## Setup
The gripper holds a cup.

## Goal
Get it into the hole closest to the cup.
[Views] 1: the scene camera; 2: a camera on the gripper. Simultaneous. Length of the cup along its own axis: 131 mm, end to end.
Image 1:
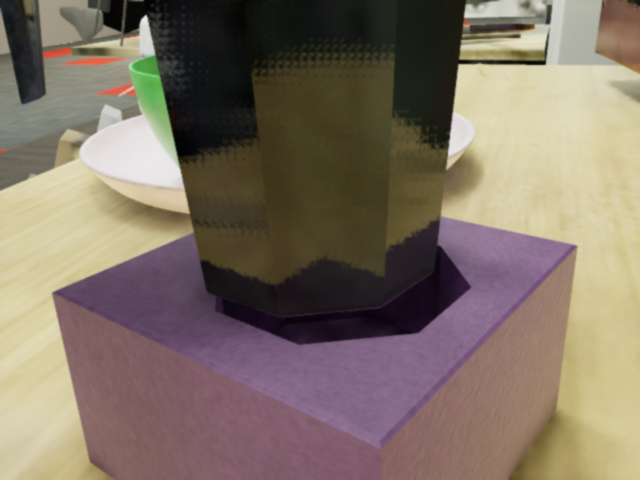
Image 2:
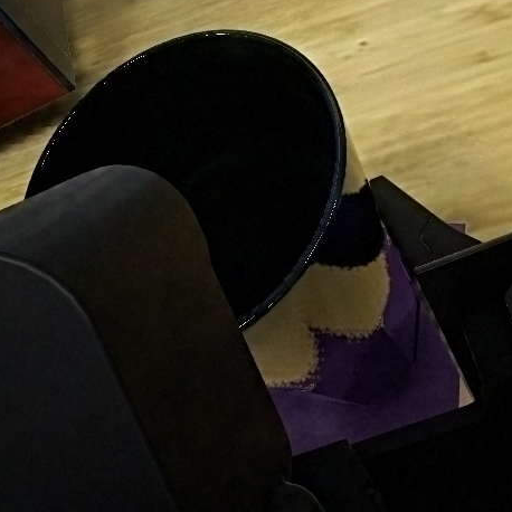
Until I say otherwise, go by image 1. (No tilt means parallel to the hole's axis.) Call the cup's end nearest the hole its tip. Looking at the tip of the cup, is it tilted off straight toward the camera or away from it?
Toward
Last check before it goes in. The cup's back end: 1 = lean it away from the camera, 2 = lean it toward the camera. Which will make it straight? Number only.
2
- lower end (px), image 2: [347, 327]
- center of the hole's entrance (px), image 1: [338, 275]
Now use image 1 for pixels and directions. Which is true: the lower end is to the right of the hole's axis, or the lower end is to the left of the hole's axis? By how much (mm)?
left, 4.8 mm
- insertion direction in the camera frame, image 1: [0.04, 0.92, 0.39]
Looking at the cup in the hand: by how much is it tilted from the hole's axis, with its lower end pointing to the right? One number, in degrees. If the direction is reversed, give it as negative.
0.6
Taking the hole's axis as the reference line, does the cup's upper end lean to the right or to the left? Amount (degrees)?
left, 0.6 degrees
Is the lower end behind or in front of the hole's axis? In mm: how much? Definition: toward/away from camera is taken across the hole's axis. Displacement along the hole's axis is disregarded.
in front, 0.3 mm
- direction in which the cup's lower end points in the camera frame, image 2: [0.36, 0.53, 0.77]
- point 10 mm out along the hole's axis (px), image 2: [334, 310]
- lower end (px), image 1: [317, 268]
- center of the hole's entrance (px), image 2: [341, 318]
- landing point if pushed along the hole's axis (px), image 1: [317, 276]
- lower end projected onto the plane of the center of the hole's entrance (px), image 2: [348, 329]
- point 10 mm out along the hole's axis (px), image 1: [336, 236]
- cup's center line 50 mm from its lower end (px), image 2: [300, 286]
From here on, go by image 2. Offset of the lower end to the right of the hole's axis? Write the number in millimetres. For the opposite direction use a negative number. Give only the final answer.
2.4
